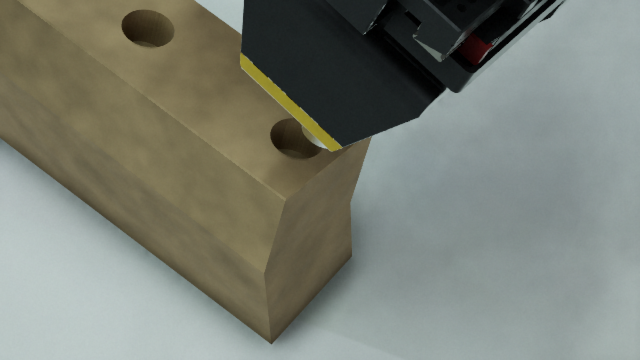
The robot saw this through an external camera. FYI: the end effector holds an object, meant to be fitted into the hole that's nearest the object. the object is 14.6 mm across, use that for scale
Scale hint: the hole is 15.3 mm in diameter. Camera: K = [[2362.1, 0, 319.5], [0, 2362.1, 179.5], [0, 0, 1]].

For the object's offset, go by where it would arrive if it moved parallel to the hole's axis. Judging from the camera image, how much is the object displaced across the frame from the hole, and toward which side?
7.2 mm toward the right
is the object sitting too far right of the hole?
yes
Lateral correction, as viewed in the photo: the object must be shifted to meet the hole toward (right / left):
Left
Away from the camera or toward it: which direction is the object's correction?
Away from the camera.
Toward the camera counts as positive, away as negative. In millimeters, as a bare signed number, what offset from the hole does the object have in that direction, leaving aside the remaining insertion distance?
2.8
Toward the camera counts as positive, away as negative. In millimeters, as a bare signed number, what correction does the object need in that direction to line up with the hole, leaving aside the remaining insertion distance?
-2.8
